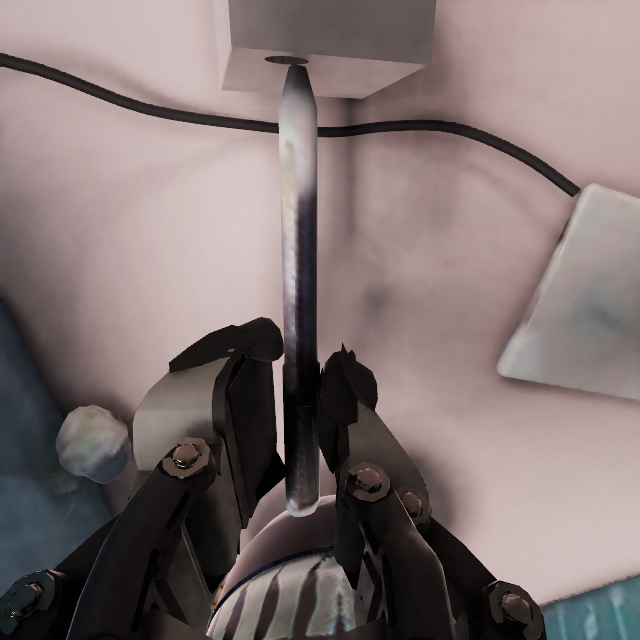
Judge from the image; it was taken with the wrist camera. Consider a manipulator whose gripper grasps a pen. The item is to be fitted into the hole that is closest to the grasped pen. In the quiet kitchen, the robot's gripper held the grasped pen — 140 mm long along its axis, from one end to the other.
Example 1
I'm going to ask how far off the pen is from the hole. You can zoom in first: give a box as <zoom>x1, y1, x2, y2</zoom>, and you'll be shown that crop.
<zoom>180, 0, 390, 210</zoom>
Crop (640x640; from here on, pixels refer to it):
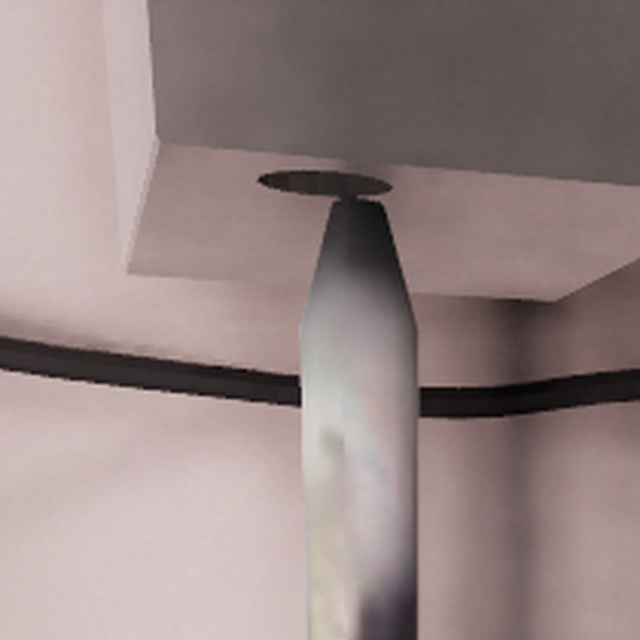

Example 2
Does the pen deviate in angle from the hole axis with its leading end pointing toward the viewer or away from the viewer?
away

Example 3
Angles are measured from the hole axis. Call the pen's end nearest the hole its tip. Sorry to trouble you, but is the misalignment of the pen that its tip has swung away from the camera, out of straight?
Yes
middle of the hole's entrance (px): (325, 184)
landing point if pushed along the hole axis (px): (358, 190)
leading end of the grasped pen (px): (358, 204)
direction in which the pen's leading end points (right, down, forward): [0.00, -0.97, -0.23]
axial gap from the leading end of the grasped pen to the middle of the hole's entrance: 1 mm
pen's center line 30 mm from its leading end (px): (363, 561)

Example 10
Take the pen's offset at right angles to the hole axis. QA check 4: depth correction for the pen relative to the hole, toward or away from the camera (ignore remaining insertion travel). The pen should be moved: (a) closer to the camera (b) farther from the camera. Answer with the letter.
a

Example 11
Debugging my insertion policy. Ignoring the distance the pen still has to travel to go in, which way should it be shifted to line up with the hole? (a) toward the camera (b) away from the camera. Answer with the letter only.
a

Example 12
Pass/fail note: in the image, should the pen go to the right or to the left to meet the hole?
To the left
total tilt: 6°
